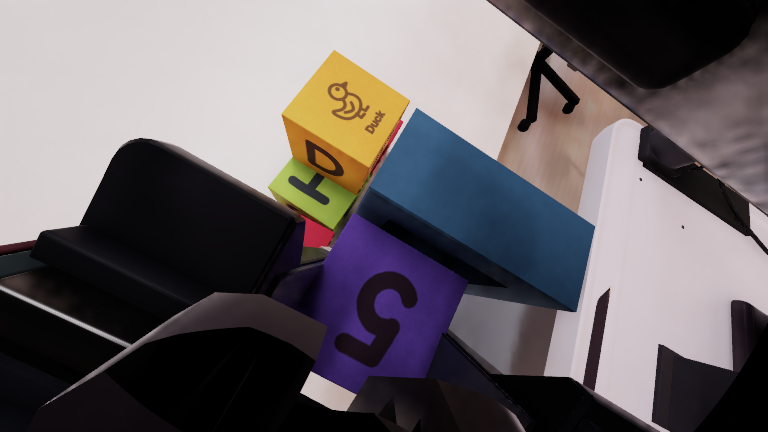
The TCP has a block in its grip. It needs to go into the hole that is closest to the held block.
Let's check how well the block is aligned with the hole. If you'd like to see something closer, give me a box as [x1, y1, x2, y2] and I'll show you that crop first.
[320, 102, 650, 432]
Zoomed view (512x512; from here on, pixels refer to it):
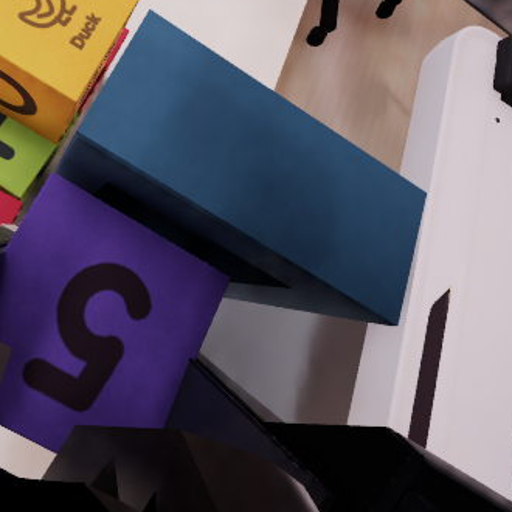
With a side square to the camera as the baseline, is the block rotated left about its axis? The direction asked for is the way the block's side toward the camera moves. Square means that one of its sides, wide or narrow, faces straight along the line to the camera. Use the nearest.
no
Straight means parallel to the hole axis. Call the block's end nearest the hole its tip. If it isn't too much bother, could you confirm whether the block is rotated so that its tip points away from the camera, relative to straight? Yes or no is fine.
No
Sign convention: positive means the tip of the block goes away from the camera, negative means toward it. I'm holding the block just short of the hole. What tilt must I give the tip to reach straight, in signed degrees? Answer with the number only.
4
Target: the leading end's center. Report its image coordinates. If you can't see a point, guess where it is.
(117, 227)
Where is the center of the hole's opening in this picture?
(160, 241)
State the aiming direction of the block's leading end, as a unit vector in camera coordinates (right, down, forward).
[0.48, -0.85, 0.23]
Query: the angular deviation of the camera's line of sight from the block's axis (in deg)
82
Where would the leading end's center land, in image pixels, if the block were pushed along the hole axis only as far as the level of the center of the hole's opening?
(120, 221)
